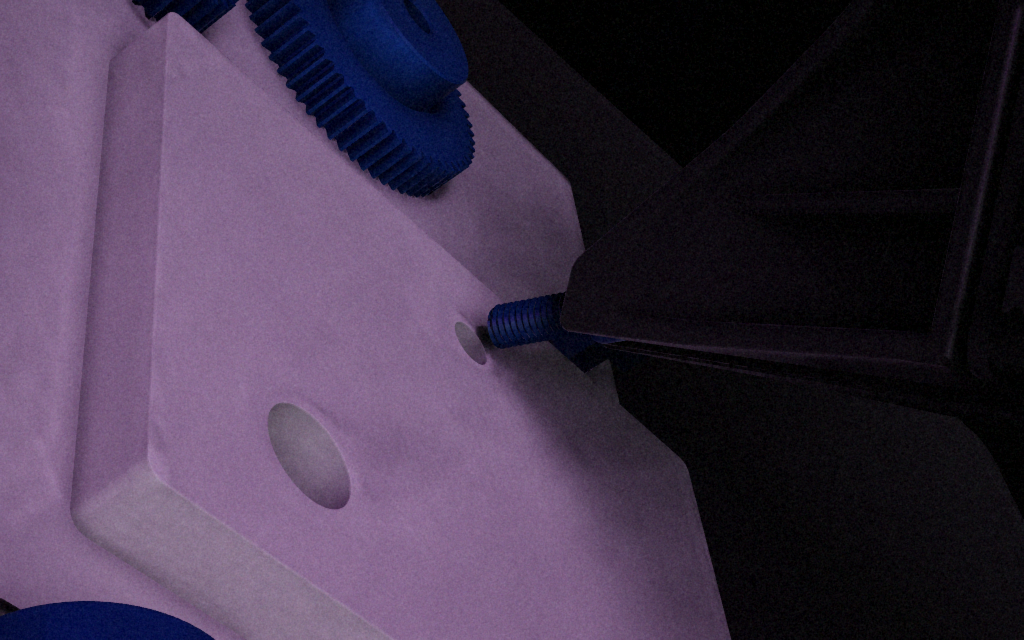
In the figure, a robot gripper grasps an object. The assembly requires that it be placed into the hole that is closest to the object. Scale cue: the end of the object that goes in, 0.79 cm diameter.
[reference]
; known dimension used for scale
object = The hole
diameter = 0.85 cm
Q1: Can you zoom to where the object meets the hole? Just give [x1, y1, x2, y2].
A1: [440, 230, 580, 370]
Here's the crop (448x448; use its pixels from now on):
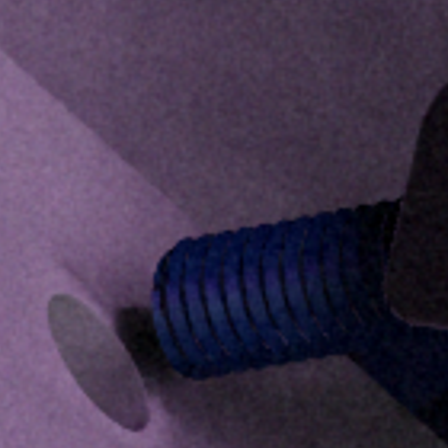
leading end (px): (187, 310)
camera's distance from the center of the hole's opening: 33.0 cm
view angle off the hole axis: 68°
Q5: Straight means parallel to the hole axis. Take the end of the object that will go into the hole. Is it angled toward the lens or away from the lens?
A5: Away from the lens
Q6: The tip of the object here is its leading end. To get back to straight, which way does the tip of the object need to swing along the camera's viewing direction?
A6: Toward the camera
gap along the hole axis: 4.1 mm
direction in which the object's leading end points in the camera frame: [-0.85, 0.16, 0.50]
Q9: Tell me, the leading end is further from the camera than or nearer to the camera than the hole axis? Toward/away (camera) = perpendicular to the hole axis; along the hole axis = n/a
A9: further
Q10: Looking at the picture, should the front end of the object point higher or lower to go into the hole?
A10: lower
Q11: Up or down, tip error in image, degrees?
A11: Up 20°
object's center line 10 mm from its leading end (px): (342, 282)
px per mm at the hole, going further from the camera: 6.7
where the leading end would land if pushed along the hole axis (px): (130, 348)
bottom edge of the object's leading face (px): (208, 377)
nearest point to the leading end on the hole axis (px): (158, 321)
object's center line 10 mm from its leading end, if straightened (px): (328, 215)
